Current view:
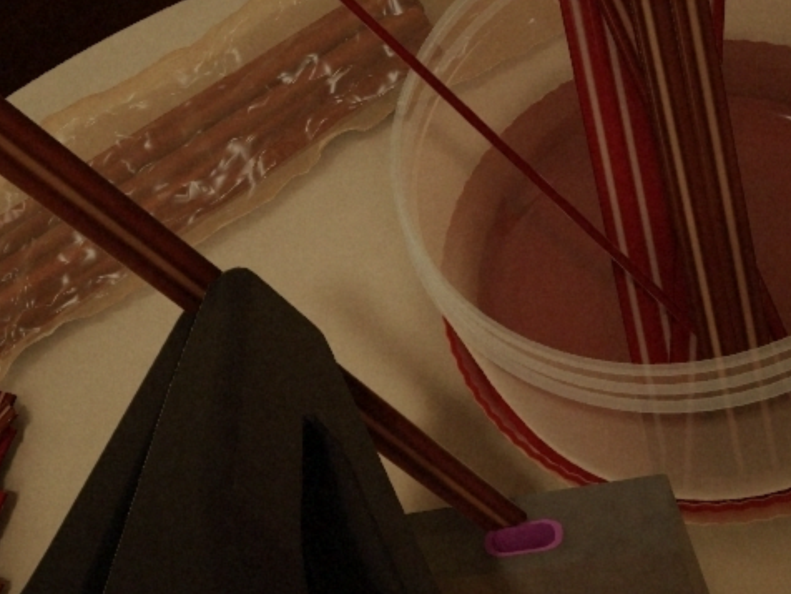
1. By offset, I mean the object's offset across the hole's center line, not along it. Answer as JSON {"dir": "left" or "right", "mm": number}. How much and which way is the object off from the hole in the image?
{"dir": "left", "mm": 1.1}
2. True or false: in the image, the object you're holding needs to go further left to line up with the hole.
False
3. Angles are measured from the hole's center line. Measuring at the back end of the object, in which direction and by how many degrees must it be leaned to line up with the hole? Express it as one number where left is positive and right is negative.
-14.0°
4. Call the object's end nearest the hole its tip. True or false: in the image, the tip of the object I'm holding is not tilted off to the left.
True
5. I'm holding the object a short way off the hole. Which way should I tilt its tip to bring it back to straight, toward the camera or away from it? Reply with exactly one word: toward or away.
toward
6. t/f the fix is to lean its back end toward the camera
false
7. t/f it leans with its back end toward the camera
true
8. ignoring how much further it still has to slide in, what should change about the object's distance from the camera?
make it closer
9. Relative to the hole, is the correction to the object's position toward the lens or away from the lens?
Toward the lens
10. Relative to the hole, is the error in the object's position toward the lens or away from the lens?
Away from the lens
